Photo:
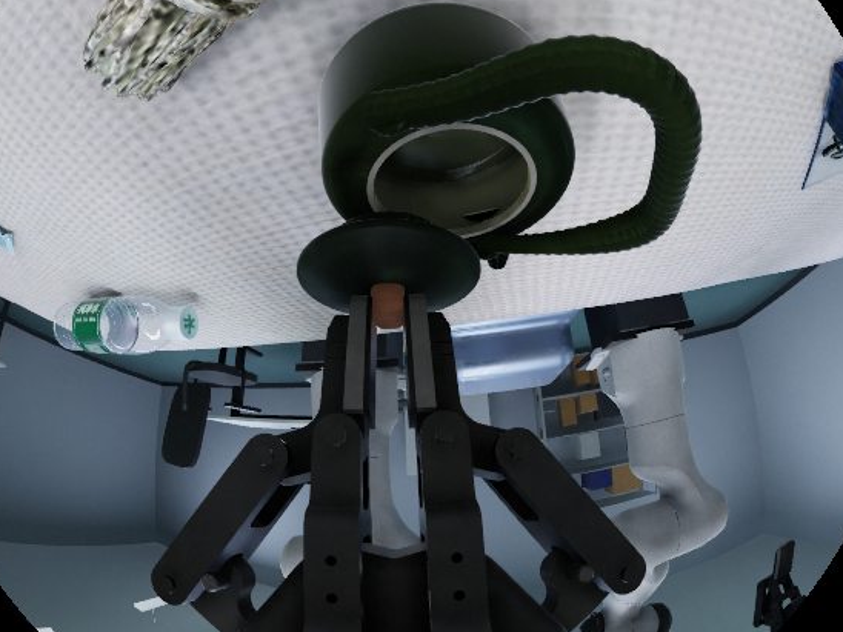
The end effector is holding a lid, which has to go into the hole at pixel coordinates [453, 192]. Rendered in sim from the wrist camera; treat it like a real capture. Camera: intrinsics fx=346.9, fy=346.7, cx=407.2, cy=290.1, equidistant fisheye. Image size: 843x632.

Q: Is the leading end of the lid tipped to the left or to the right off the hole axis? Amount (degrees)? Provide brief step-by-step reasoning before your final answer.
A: Leading end at (388, 249)
20 mm back along its center line: (388, 301)
If it were straight, that would be at (389, 301)
The difference has a component of 0.2 px to the left
At about 3.09 px/mm, that's 0.2 / 3.09 = 0.1 mm
Its back end leans asin(0.1 / 20) = 0° that way
Final answer: 0 degrees
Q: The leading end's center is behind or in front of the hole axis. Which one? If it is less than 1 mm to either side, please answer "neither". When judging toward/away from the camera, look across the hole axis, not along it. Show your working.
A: Leading end at (388, 249), hole at (453, 192)
Gap along the axis ≈ 11.0 mm
Pushed straight in, it lands at (388, 224)
Its miss has a component of 28.1 px away from the viewer
Scale that way ≈ 1.82 px/mm
Offset = 28.1 / 1.82 = 15.4 mm
Final answer: Behind
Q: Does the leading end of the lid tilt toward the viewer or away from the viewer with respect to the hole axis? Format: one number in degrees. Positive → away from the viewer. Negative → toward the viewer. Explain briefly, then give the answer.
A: Leading end at (388, 249)
20 mm back along its center line: (388, 301)
If it were straight, that would be at (389, 301)
The difference has a component of 0.6 px toward the viewer
At about 1.32 px/mm, that's 0.6 / 1.32 = 0.5 mm
Its back end leans asin(0.5 / 20) = 1° that way, so its leading end points away from the viewer
Final answer: 1
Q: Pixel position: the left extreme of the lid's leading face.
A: (330, 253)
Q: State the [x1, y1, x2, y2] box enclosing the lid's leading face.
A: [328, 210, 448, 278]
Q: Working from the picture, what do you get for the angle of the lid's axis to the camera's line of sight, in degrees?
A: 56 degrees
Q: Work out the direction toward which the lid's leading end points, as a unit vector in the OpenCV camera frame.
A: [-0.03, -0.89, 0.46]
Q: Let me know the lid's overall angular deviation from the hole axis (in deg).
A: 1 degree
